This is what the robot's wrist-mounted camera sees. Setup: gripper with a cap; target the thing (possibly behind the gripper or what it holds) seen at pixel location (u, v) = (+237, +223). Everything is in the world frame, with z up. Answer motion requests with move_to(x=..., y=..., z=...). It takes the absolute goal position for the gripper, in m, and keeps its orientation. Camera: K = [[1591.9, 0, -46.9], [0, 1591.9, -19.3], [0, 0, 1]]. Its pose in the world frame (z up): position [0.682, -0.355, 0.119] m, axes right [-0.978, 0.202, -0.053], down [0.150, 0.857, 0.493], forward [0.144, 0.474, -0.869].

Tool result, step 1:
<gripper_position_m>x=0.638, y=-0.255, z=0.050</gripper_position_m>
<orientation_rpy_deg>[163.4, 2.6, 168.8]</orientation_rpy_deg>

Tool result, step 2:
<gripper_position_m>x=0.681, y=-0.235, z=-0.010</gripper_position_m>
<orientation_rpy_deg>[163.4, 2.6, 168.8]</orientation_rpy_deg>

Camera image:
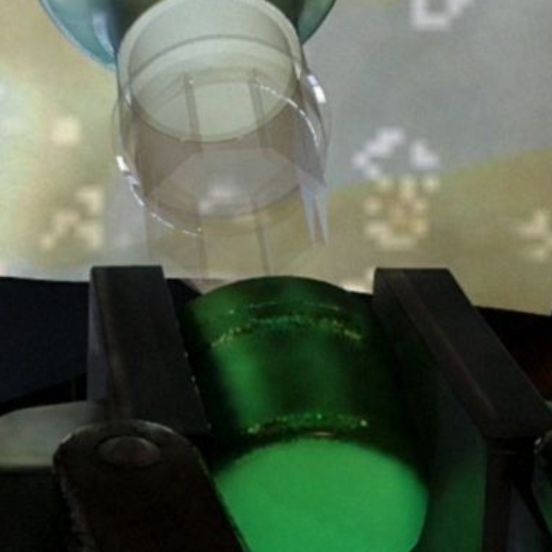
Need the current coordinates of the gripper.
x=0.681, y=-0.235, z=-0.010
